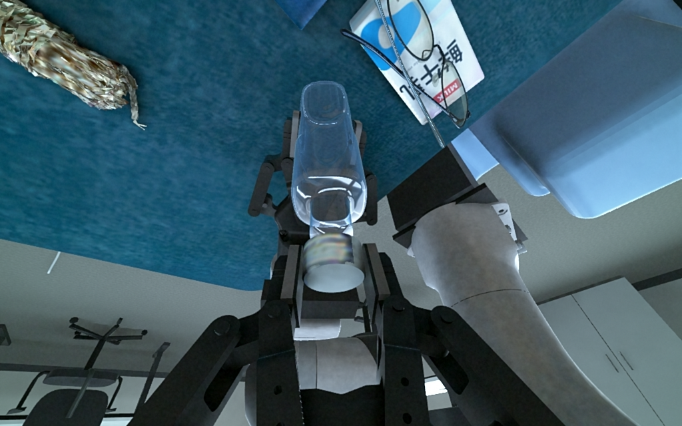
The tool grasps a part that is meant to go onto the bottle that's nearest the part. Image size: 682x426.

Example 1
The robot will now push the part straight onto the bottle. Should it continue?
No. Move the part 2.9 mm to the near side. Then push it straight on.
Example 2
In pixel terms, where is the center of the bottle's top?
(331, 235)
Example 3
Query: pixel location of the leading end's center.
(332, 250)
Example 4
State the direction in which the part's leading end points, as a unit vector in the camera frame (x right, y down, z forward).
[-0.07, -0.75, 0.65]
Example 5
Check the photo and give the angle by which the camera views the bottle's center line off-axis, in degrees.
53 degrees
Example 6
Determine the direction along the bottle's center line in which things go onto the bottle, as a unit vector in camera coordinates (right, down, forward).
[-0.07, -0.74, 0.67]
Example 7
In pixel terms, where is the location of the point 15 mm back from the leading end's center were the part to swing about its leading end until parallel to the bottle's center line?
(334, 273)
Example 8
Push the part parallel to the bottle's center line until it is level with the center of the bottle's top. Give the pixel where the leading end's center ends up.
(332, 238)
